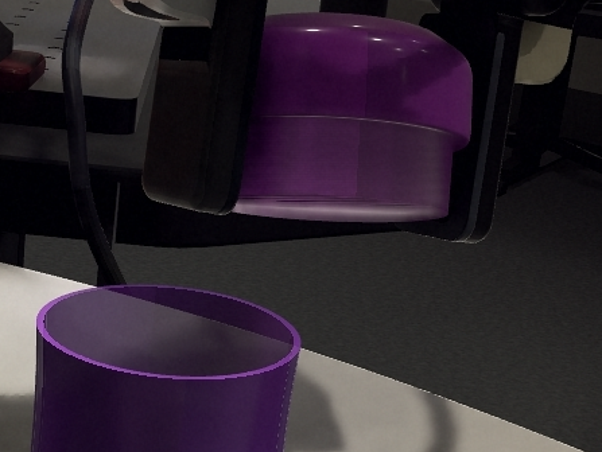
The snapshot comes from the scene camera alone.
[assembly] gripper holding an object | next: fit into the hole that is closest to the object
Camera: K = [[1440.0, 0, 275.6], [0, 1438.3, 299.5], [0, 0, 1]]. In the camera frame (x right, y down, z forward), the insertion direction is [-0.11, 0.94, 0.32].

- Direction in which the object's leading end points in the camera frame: [-0.05, 1.00, -0.04]
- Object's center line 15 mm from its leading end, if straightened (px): (337, 118)

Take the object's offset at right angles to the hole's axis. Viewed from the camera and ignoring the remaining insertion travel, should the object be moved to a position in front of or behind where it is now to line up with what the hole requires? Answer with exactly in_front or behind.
in_front

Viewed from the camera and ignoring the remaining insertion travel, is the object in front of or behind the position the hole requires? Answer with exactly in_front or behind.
behind

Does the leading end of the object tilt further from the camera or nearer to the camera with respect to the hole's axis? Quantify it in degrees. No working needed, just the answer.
Nearer, 21.2 deg

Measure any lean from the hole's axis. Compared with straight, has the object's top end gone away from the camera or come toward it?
Away
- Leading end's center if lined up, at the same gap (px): (182, 200)
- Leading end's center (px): (325, 208)
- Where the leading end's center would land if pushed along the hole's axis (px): (309, 333)
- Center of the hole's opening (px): (169, 328)
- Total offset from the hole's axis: 23.7 mm
